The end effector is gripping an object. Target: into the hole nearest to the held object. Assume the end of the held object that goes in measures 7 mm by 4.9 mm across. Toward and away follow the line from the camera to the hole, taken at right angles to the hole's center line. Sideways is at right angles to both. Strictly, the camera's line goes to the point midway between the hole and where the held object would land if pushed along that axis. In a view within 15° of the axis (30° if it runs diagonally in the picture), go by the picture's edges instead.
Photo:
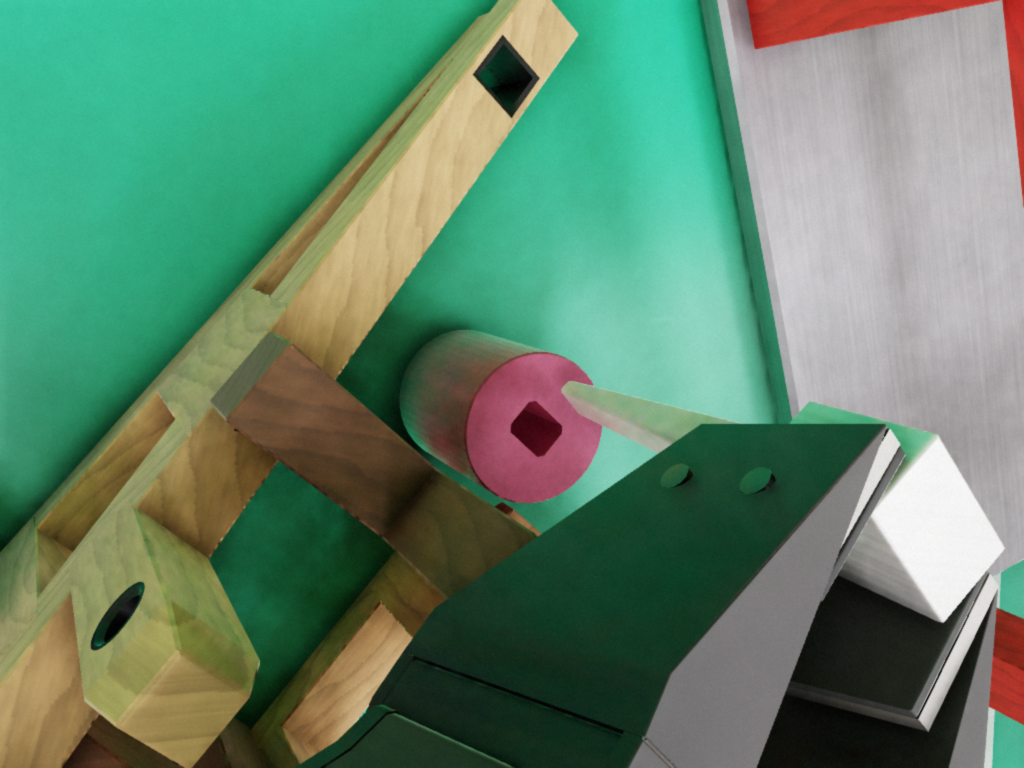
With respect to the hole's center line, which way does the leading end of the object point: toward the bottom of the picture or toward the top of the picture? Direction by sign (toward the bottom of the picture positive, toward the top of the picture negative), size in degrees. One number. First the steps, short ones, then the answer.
Leading end at (573, 396)
50 mm back along its center line: (741, 458)
If it were straight, that would be at (741, 457)
The difference has a component of 0.6 px toward the bottom of the picture
At about 6.97 px/mm, that's 0.6 / 6.97 = 0.1 mm
Its tail end leans asin(0.1 / 50) = 0° that way
=> 0
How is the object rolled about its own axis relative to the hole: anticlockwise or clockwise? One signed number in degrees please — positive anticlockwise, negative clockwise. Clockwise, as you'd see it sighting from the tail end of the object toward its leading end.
-6
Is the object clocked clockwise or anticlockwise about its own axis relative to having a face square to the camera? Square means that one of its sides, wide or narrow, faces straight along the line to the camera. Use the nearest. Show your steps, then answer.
Across its leading end, its midline runs from (568, 402) to (579, 391)
Square to the camera, that would run from (571, 404) to (576, 388)
So it's rolled about 28° clockwise
=> clockwise
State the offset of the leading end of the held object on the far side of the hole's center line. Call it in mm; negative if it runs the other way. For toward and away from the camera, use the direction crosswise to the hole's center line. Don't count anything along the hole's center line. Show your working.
Leading end at (573, 396), hole at (536, 429)
Gap along the axis ≈ 5.7 mm
Pushed straight in, it lands at (559, 391)
Its miss has a component of 7.3 px further from the camera
Scale that way ≈ 4.55 px/mm
Offset = 7.3 / 4.55 = 1.6 mm
=> 1.6
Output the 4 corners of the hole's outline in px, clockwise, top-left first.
(532, 397), (565, 429), (540, 460), (507, 429)
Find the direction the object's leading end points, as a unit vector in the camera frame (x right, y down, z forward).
[-0.43, -0.16, 0.89]
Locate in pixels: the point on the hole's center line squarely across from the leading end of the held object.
(550, 435)
